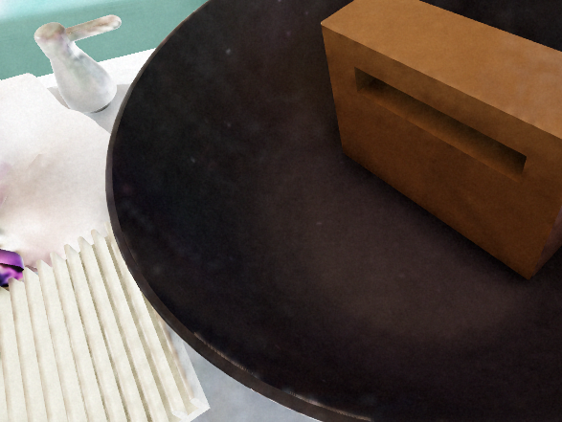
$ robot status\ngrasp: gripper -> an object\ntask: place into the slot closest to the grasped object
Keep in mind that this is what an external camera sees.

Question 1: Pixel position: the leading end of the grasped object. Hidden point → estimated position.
[159, 297]
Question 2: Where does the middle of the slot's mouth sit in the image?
[428, 119]
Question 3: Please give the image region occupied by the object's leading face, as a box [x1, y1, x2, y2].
[120, 212, 210, 407]
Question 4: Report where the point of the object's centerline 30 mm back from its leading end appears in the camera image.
[39, 370]
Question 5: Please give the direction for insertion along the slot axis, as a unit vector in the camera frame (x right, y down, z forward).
[0.75, -0.59, 0.30]
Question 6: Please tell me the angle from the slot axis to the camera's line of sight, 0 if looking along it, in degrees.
55°
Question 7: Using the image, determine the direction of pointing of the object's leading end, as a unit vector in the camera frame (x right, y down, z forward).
[0.84, -0.51, 0.20]
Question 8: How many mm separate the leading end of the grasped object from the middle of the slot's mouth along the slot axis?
86.1 mm
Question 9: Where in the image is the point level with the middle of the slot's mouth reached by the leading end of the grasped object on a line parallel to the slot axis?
[404, 104]
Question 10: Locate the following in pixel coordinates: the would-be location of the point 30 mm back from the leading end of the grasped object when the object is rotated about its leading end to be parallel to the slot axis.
[44, 387]
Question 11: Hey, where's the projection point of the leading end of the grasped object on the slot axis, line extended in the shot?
[178, 323]
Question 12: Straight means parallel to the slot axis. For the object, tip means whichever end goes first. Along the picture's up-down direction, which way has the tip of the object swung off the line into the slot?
Downward
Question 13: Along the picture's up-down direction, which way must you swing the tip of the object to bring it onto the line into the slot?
Upward
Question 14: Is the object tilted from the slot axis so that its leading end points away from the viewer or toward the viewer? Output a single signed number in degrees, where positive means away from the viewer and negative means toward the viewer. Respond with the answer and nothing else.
-6
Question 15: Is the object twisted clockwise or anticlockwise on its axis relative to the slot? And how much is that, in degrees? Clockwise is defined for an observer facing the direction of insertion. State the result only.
anticlockwise, 1°
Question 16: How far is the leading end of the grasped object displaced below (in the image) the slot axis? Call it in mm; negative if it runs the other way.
-7.7
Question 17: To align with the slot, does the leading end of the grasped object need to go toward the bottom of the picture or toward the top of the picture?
down
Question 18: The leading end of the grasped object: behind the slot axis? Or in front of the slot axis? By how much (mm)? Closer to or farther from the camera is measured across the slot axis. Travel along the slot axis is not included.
behind, 4.7 mm
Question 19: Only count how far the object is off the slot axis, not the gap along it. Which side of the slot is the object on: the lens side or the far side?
the far side
